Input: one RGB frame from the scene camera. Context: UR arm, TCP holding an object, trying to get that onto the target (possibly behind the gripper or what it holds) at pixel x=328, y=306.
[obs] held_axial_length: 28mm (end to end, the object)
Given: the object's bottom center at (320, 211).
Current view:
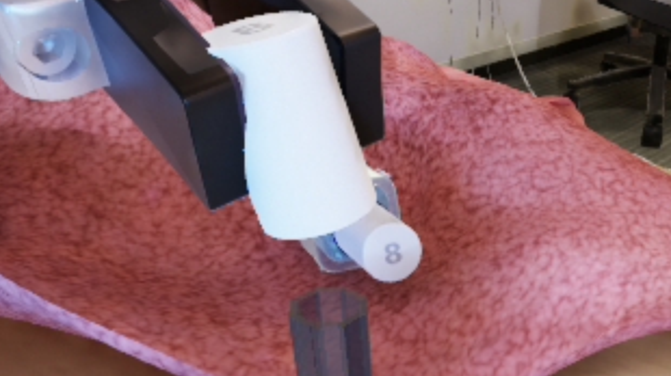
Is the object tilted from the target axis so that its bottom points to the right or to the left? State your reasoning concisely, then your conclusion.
Bottom at (320, 211)
20 mm back along its center line: (272, 83)
If it were straight, that would be at (306, 81)
The difference has a component of 34.3 px to the left
At about 7.5 px/mm, that's 34.3 / 7.5 = 4.6 mm
Its upper end leans asin(4.6 / 20) = 13° that way, so its bottom points to the right
Final answer: right
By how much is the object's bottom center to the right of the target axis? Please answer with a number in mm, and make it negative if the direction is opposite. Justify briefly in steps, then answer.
Bottom at (320, 211), target at (328, 306)
Gap along the axis ≈ 18.9 mm
Pushed straight on, it lands at (331, 314)
Its miss has a component of 2.0 px to the right
Scale that way ≈ 6.14 px/mm
Offset = 2.0 / 6.14 = 0.3 mm
Final answer: 0.3
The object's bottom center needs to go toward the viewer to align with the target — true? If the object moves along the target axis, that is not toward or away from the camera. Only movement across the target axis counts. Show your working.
Bottom at (320, 211), target at (328, 306)
Gap along the axis ≈ 18.9 mm
Pushed straight on, it lands at (331, 314)
Its miss has a component of 8.4 px toward the viewer
Scale that way ≈ 3.07 px/mm
Offset = 8.4 / 3.07 = 2.7 mm
Final answer: no
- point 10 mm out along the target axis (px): (322, 254)
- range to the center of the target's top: 14.4 cm
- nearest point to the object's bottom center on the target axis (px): (317, 204)
